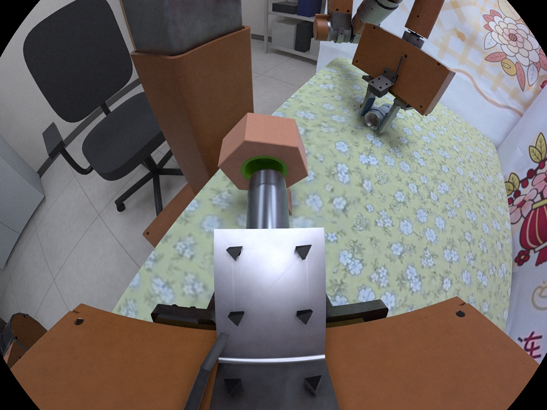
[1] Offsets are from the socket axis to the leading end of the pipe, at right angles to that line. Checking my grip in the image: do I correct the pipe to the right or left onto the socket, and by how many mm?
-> Left, 2.7 mm

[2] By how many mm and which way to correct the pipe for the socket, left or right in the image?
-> 2.7 mm left

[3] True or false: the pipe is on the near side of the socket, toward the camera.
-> True

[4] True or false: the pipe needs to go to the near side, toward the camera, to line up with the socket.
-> False

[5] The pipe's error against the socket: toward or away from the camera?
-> Toward
